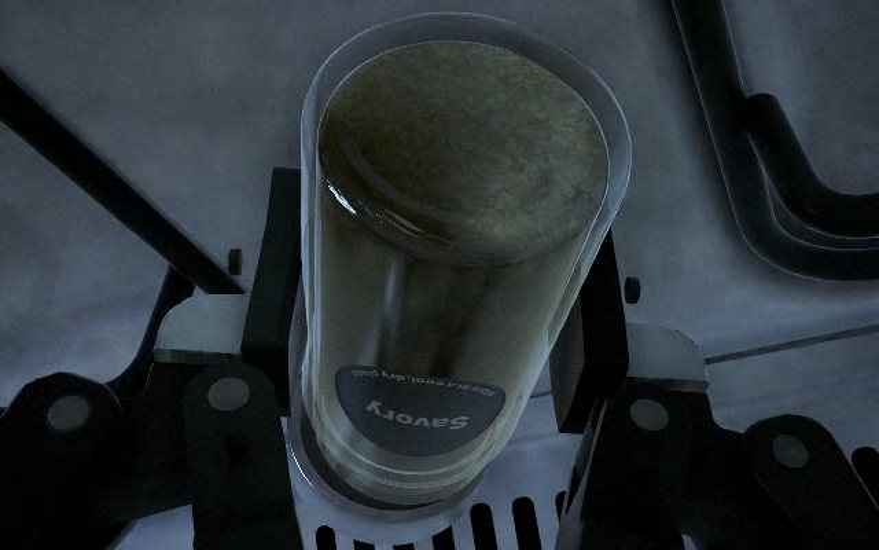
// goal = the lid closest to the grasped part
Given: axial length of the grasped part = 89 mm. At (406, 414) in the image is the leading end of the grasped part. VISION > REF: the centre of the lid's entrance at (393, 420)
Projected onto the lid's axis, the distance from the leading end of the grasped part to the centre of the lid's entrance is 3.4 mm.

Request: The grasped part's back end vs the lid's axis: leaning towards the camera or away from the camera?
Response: Towards

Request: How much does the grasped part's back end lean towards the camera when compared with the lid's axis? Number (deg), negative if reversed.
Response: 2

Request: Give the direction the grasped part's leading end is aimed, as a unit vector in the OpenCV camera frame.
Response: [-0.13, 0.55, 0.82]

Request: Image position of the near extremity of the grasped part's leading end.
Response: (386, 502)

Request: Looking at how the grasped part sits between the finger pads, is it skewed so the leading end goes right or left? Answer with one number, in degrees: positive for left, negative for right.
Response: 1

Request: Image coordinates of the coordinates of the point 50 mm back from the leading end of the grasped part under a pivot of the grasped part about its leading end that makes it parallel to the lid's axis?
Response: (439, 274)

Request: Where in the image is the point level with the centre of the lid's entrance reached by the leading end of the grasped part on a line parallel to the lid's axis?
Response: (404, 422)

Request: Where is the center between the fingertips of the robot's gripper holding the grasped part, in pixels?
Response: (435, 205)

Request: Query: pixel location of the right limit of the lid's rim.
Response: (484, 441)

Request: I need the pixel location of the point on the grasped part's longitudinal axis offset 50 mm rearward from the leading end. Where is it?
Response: (435, 284)

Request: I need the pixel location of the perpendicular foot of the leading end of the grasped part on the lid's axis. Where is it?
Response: (395, 413)

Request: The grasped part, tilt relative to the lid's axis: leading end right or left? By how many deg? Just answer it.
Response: 0°
